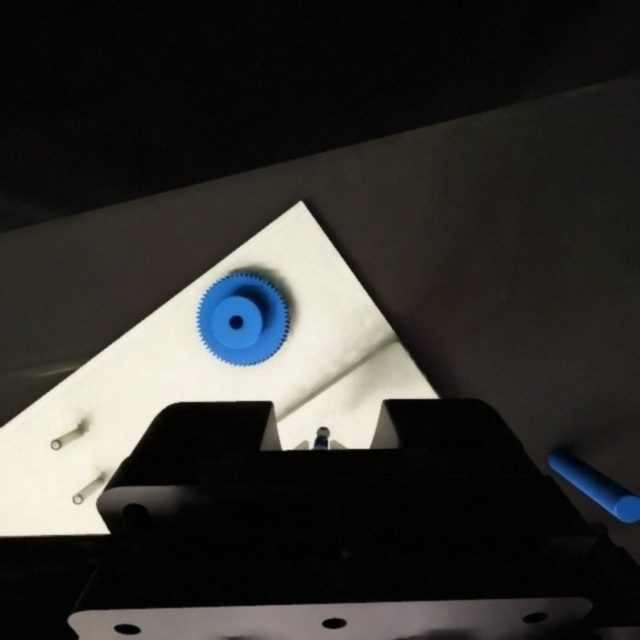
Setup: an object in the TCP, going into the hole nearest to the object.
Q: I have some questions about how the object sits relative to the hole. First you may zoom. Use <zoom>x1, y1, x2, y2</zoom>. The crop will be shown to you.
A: <zoom>240, 370, 340, 470</zoom>
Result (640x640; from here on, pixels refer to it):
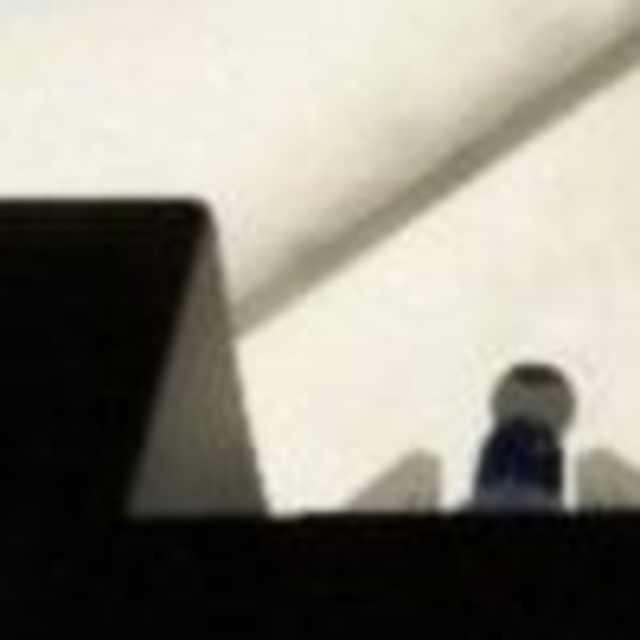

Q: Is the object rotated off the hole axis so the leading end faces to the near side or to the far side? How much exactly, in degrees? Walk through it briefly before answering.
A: Leading end at (521, 459)
10 mm back along its center line: (517, 505)
If it were straight, that would be at (516, 516)
The difference has a component of 10.2 px to the near side
At about 11.1 px/mm, that's 10.2 / 11.1 = 0.9 mm
Its rear end leans asin(0.9 / 10) = 5° that way, so its leading end points to the far side
=> far side, 5°

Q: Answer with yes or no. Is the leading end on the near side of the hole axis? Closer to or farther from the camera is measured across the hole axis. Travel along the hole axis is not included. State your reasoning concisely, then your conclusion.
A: Leading end at (521, 459), hole at (533, 404)
Gap along the axis ≈ 19.7 mm
Pushed straight in, it lands at (529, 366)
Its miss has a component of 38.0 px to the near side
Scale that way ≈ 9.41 px/mm
Offset = 38.0 / 9.41 = 4.0 mm
=> yes

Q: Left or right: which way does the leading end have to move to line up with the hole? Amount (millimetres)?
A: right, 0.7 mm

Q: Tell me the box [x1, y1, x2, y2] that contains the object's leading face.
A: [477, 415, 565, 504]

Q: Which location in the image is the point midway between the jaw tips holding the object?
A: (500, 493)

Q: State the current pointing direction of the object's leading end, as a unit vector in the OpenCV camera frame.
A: [0.04, 0.02, 1.00]

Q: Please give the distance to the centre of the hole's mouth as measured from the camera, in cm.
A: 20.5 cm
